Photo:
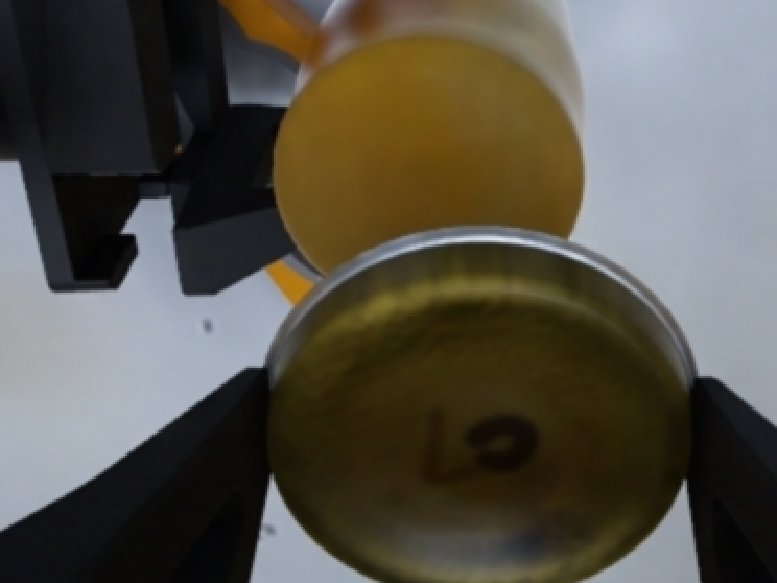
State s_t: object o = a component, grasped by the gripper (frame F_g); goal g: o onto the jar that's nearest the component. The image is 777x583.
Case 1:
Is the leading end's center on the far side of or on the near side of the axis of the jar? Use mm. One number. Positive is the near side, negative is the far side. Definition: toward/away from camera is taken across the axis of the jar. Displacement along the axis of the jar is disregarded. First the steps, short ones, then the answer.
Leading end at (481, 405), jar at (427, 196)
Gap along the axis ≈ 30.8 mm
Pushed straight on, it lands at (485, 273)
Its miss has a component of 71.6 px to the far side
Scale that way ≈ 5.11 px/mm
Offset = 71.6 / 5.11 = 14.0 mm
Answer: -14.0
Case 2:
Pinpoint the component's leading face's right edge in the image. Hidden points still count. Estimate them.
(691, 420)
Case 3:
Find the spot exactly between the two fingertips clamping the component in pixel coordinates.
(481, 409)
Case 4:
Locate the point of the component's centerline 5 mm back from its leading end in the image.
(480, 432)
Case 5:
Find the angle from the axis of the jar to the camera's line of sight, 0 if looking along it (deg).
31
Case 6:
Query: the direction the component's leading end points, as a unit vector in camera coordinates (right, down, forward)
[-0.01, -0.39, 0.92]
